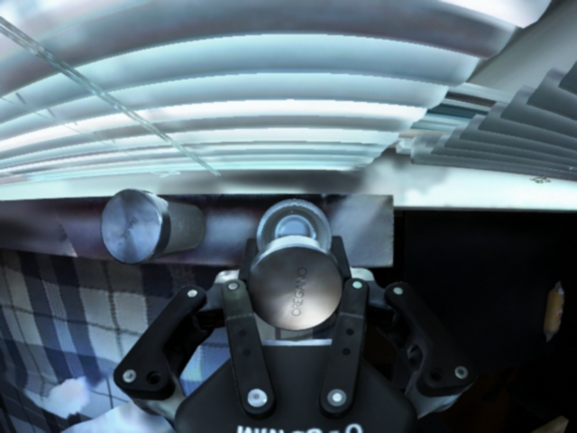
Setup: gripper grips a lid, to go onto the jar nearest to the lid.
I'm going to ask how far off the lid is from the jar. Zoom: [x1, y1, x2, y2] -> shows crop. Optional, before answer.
[210, 130, 460, 380]
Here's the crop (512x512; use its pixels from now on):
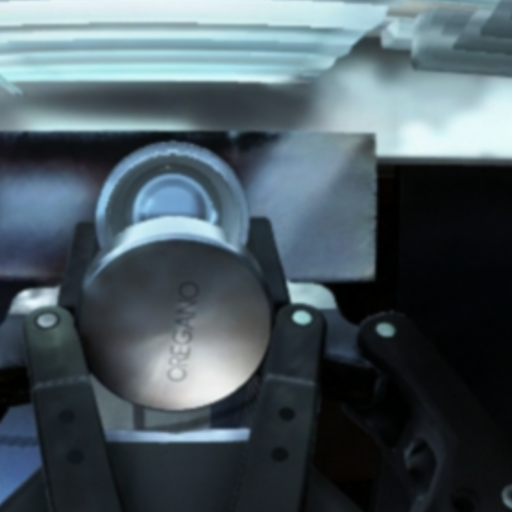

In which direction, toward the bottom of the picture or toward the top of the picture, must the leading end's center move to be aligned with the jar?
Up

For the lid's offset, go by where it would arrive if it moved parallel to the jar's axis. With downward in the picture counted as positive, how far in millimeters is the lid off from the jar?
+19.5 mm

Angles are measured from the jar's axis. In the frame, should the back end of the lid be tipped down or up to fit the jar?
up
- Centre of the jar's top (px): [172, 222]
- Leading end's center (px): [174, 305]
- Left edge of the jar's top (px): [95, 222]
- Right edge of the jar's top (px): [249, 222]
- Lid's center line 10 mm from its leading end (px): [174, 323]
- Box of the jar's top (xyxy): [95, 144, 249, 298]
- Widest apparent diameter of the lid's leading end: 185 px
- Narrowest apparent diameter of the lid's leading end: 167 px
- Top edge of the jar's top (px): [172, 144]
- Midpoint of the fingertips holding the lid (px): [172, 240]

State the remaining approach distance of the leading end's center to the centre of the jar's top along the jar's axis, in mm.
Hard to tell from nearly end-on: probably 0 to 13 mm. A look from the side would help.
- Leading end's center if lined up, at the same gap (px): [172, 223]
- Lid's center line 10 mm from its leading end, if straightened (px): [174, 313]
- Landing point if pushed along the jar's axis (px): [173, 299]
